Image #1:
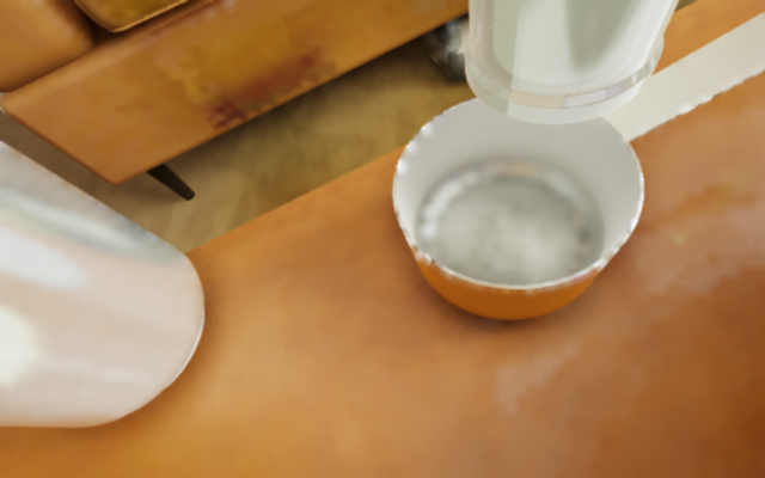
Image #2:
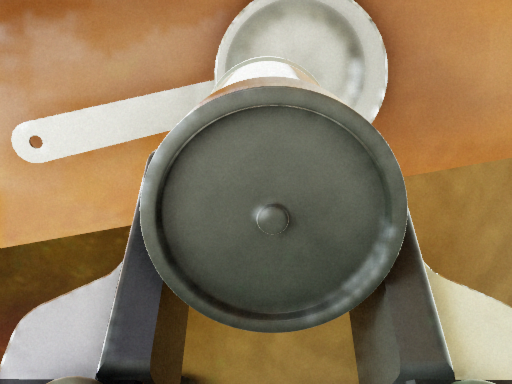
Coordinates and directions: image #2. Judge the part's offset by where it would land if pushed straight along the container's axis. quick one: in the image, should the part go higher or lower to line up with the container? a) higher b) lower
a

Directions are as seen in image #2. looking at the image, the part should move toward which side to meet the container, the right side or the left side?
the right side
